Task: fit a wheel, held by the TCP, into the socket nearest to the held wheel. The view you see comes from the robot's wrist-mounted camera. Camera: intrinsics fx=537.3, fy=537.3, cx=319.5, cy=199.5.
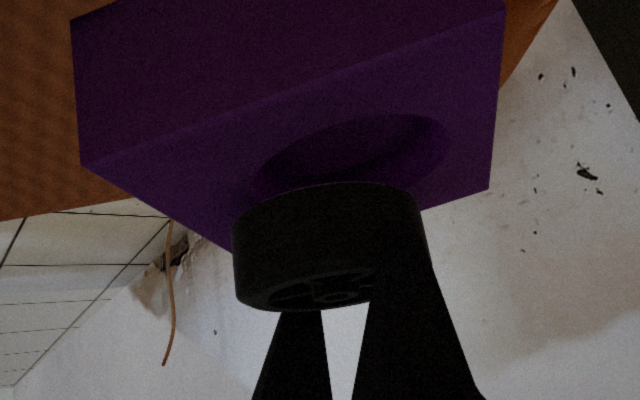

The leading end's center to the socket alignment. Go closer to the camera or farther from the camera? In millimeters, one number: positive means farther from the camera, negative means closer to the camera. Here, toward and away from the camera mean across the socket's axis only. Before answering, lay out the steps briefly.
Leading end at (323, 212), socket at (351, 172)
Gap along the axis ≈ 5.3 mm
Pushed straight in, it lands at (317, 190)
Its miss has a component of 8.1 px farther from the camera
Scale that way ≈ 1.86 px/mm
Offset = 8.1 / 1.86 = 4.4 mm
So: -4.4
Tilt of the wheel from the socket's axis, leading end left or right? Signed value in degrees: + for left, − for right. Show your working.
Leading end at (323, 212)
10 mm back along its center line: (330, 255)
If it were straight, that would be at (334, 254)
The difference has a component of 4.6 px left
At about 4.7 px/mm, that's 4.6 / 4.7 = 1.0 mm
Its tail end leans asin(1.0 / 10) = 6° that way, so its leading end points right
So: -6
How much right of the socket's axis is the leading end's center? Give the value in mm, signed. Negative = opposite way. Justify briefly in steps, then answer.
Leading end at (323, 212), socket at (351, 172)
Gap along the axis ≈ 5.3 mm
Pushed straight in, it lands at (317, 190)
Its miss has a component of 37.6 px left
Scale that way ≈ 4.56 px/mm
Offset = 37.6 / 4.56 = 8.2 mm
So: -8.2
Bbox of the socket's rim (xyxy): [251, 113, 450, 216]
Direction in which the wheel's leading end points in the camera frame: [-0.14, -0.92, 0.37]
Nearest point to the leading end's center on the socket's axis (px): (358, 194)
